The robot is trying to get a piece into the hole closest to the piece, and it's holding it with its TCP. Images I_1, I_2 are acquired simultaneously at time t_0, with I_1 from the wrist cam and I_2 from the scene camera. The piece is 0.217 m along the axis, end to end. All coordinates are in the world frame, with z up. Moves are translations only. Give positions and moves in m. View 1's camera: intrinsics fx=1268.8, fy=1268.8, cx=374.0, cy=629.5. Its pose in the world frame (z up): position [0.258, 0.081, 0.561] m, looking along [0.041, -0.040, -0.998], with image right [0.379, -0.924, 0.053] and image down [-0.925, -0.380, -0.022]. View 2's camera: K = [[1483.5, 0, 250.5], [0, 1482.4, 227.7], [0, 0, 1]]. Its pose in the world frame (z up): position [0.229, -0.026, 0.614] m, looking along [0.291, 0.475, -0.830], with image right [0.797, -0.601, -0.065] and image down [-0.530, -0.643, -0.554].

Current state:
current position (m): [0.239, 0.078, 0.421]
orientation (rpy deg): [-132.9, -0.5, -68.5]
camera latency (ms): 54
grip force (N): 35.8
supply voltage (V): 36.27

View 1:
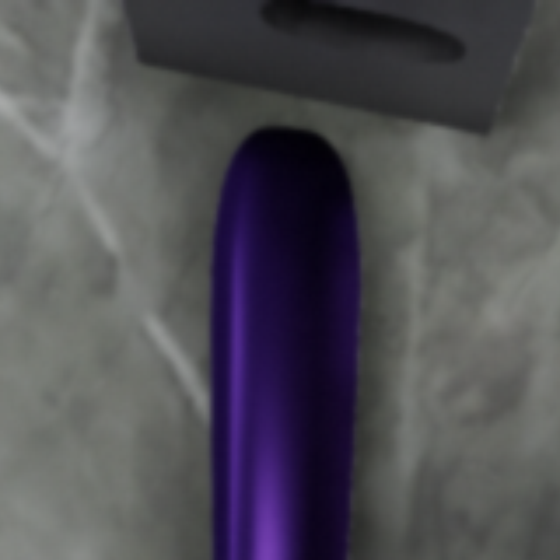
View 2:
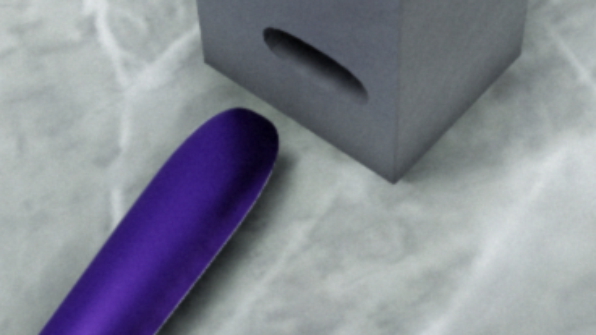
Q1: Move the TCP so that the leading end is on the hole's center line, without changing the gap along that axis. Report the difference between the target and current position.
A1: [0.001, -0.007, 0.012]
